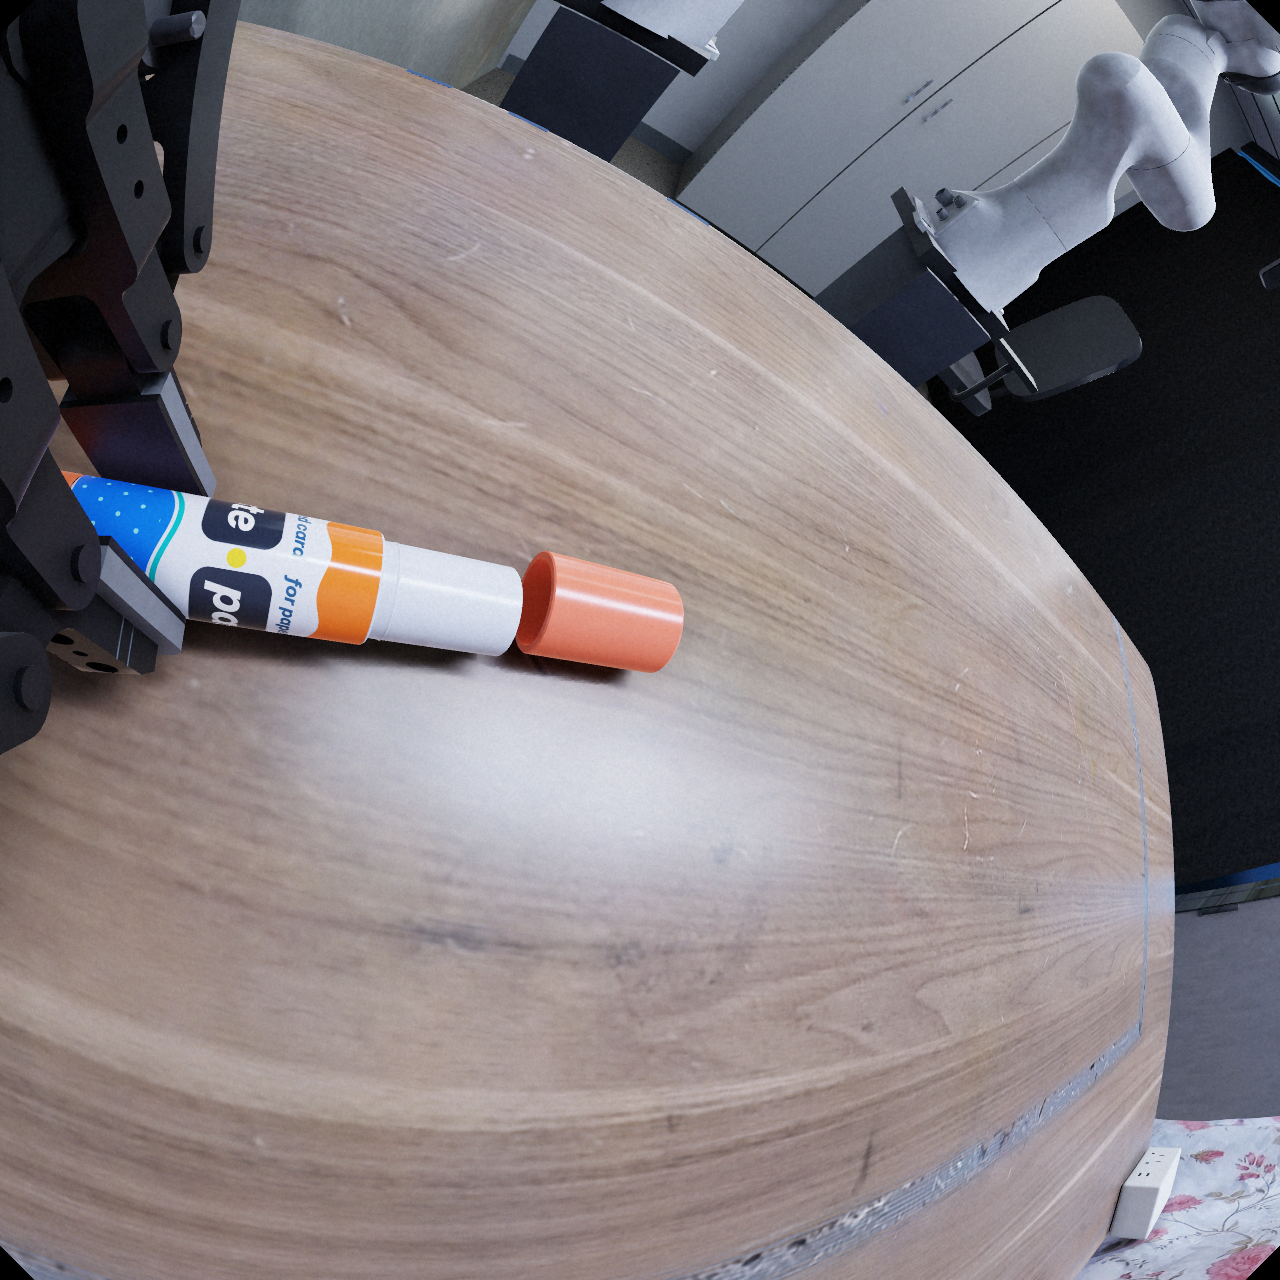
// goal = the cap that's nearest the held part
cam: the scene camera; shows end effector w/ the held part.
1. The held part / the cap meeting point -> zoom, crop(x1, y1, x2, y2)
crop(180, 380, 620, 820)
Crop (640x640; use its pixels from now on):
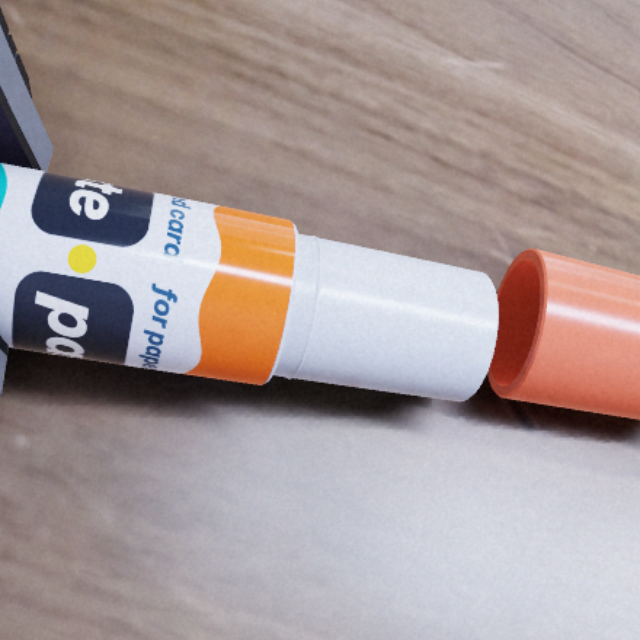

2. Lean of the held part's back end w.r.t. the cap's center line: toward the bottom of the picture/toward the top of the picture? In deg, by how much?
Down, 1°

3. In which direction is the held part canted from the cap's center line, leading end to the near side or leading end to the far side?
Far side

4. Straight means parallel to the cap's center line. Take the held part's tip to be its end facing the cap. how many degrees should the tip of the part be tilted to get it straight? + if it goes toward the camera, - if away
+6°

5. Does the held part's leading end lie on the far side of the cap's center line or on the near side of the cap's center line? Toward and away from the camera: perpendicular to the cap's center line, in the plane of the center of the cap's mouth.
Near side

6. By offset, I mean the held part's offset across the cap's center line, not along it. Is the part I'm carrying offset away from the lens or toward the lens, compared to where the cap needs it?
It's offset toward the lens.

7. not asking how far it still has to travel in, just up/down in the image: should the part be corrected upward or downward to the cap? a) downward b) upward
b

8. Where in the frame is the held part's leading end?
[469, 336]

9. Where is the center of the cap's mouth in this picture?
[513, 322]

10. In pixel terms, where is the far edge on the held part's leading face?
[446, 331]

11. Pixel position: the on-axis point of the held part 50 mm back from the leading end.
[152, 281]

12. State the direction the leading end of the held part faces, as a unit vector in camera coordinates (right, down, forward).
[0.79, 0.14, 0.60]

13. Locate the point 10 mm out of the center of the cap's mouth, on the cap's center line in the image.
[456, 310]

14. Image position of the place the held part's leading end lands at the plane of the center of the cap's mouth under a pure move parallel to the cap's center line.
[515, 345]
